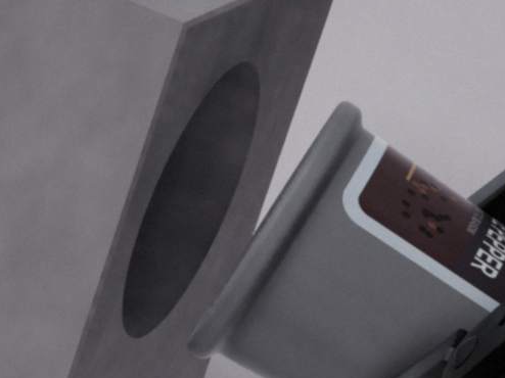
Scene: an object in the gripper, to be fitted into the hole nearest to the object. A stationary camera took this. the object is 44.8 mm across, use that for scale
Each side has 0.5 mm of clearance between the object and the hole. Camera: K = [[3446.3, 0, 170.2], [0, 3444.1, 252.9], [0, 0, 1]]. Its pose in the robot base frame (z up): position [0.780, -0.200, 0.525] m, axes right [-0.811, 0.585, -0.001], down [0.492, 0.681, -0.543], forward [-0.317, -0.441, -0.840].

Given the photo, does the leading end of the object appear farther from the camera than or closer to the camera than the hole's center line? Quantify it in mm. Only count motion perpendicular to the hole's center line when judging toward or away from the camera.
Closer, 2.8 mm
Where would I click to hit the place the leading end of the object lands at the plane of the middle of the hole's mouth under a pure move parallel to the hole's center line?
(191, 191)
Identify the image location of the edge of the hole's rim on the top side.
(251, 63)
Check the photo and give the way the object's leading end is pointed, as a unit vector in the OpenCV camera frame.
[-0.84, -0.55, 0.00]
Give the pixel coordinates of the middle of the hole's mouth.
(192, 200)
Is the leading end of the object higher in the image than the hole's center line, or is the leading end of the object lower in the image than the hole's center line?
Higher
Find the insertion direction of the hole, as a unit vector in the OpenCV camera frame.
[-0.89, -0.39, 0.25]
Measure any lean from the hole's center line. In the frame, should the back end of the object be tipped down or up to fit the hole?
up
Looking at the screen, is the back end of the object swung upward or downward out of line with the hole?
downward
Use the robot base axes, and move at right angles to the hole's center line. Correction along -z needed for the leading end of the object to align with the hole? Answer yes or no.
Yes
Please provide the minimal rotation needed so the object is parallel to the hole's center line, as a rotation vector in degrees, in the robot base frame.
[16, 8, 1]
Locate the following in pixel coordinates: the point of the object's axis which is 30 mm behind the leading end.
(427, 330)
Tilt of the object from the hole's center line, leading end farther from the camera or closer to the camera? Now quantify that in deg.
Closer, 15 deg
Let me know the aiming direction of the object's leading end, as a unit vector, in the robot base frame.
[0.41, -0.86, 0.30]
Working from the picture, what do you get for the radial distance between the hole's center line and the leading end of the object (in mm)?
3.1 mm
